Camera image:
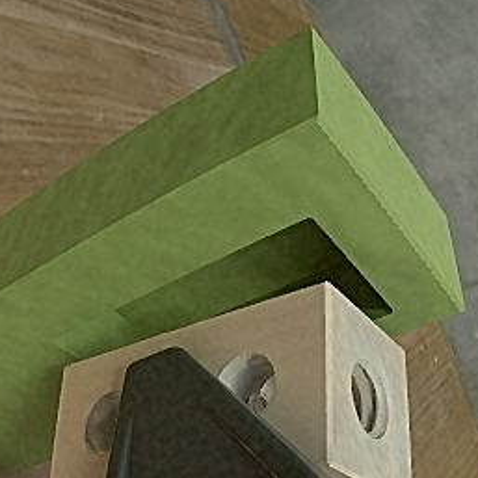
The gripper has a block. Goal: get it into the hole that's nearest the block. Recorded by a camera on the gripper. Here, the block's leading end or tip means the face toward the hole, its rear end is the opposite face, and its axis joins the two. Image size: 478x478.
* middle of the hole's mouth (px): (215, 326)
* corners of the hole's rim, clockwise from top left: (51, 341), (310, 216), (395, 312), (149, 404)
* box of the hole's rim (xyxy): [51, 216, 395, 404]
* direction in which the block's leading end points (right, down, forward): [0.02, -0.91, 0.41]
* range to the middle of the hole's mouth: 14.6 cm
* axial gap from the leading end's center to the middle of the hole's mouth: 7.3 mm
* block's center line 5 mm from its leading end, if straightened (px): (225, 379)
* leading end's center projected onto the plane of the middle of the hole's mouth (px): (228, 326)
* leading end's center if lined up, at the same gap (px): (214, 357)

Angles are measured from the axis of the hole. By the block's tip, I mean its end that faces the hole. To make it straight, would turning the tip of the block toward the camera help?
No

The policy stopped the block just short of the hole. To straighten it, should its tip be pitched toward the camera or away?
Its tip should be pitched away from the camera.
